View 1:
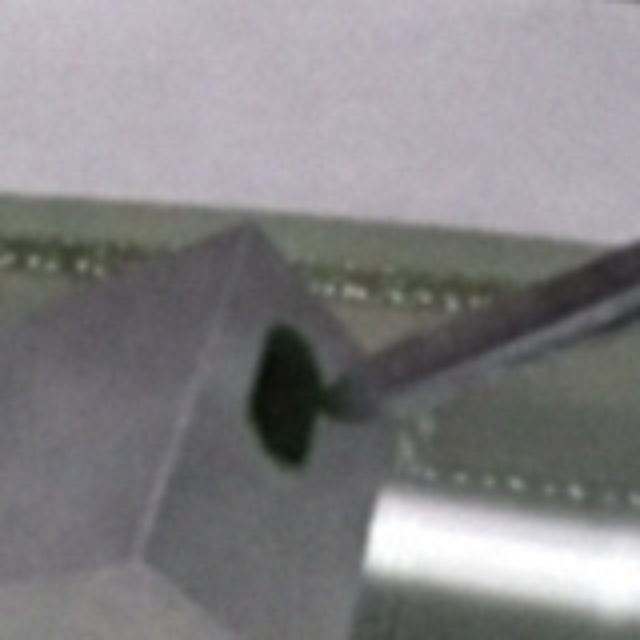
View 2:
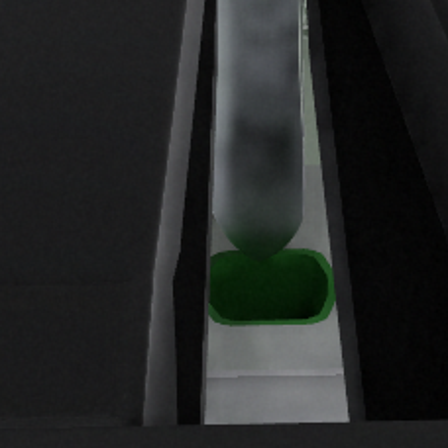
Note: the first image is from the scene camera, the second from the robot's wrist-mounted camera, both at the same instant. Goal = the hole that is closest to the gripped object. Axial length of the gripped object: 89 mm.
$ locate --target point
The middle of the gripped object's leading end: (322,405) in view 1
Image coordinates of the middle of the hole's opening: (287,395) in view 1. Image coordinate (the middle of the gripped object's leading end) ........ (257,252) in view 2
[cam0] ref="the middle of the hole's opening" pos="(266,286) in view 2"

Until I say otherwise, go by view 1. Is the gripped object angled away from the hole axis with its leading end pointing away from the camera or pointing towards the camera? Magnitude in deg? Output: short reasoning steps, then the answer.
If it were straight, the gripped object would be seen about 58° from end-on
It's seen about 55° from end-on
Its rear end leans 58 - 55 = 3° towards the camera, so its leading end points away from the camera
Answer: Away, 3°
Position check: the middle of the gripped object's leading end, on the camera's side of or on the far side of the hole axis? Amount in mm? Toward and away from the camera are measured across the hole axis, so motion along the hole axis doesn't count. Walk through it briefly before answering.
View 1: leading end at (322,405), hole at (287,395)
View 2: leading end at (257,252), hole at (266,286)
Let g be the gap along the axis, d the offset away from view 1's camera, and s the offset downward in view 1
s ≈ 1.5 mm
In view 1 it looks 2.3 mm out along the axis: 0.83 g + 0.55 d - 0.01 s = 2.3
In view 2 it looks -0.8 mm across the axis (right is positive): -0.77 d + 0.64 s = -0.8
Solving: g = 1.3 mm, d = 2.3 mm
Answer: Far side, 2.3 mm
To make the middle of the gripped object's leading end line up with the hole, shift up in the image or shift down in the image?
Up
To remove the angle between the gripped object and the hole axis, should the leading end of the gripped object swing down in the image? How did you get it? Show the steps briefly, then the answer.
Leading end at (322,405)
20 mm back along its center line: (557,317)
If it were straight, that would be at (568,334)
The difference has a component of 19.4 px up in the image
At about 15.56 px/mm, that's 19.4 / 15.56 = 1.2 mm
Its rear end leans asin(1.2 / 20) = 3° that way, so its leading end points down in the image
Answer: No
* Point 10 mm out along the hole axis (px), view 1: (403,360)
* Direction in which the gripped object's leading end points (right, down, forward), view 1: [-0.63, 0.28, 0.73]
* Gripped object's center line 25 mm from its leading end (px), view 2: (258,64)
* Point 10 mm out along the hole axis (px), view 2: (267,208)
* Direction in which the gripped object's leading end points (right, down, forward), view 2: [0.01, 0.76, 0.65]
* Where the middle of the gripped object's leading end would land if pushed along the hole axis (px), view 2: (257,262)
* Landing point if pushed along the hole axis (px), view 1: (308,409)
